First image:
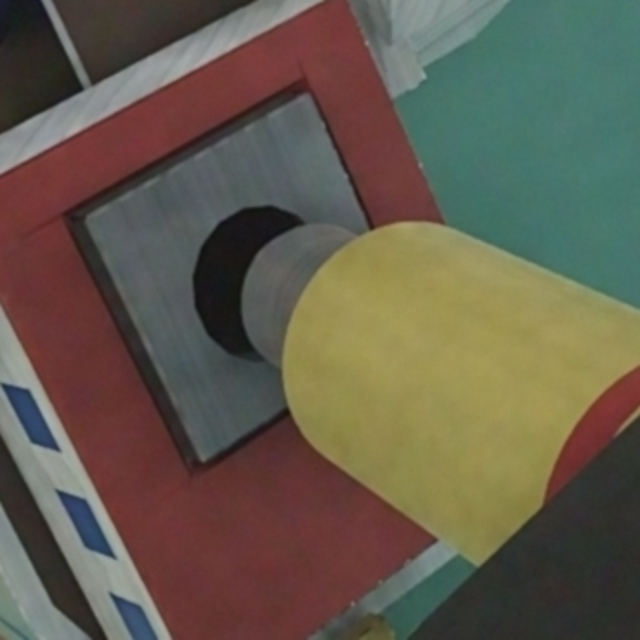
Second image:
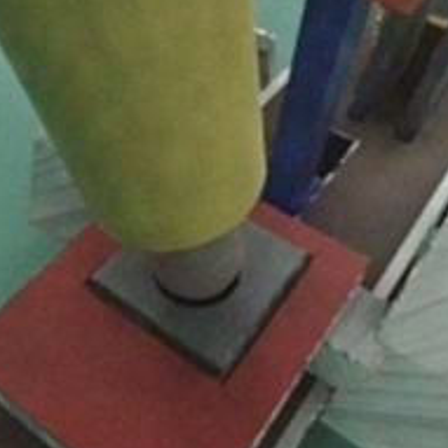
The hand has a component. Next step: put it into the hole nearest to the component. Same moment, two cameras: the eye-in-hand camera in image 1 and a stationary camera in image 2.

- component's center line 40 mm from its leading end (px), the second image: (133, 42)
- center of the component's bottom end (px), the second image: (199, 265)
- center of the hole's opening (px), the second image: (196, 268)
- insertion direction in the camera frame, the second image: [0.02, 0.56, 0.83]

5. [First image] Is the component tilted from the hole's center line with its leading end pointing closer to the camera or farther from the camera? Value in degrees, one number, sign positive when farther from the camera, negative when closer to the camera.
+3

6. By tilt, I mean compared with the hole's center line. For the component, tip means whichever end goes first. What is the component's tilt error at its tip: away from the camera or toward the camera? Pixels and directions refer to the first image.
The tip is off by 3° away from the camera.
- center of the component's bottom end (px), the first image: (298, 290)
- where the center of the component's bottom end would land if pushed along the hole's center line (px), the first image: (280, 288)
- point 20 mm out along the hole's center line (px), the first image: (372, 294)

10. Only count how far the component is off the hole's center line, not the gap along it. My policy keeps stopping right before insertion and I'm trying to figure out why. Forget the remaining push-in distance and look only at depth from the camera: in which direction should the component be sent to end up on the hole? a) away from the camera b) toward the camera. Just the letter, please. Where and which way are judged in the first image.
b

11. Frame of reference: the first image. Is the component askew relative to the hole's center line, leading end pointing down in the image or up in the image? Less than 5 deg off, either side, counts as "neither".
up

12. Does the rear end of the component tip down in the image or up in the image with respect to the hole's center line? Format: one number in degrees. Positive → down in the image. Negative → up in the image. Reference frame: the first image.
+11
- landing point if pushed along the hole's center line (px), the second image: (198, 278)
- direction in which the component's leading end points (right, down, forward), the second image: [0.22, 0.54, 0.81]
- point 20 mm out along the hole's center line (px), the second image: (202, 187)
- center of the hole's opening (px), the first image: (263, 283)
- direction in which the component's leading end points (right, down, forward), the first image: [-0.52, -0.17, 0.84]
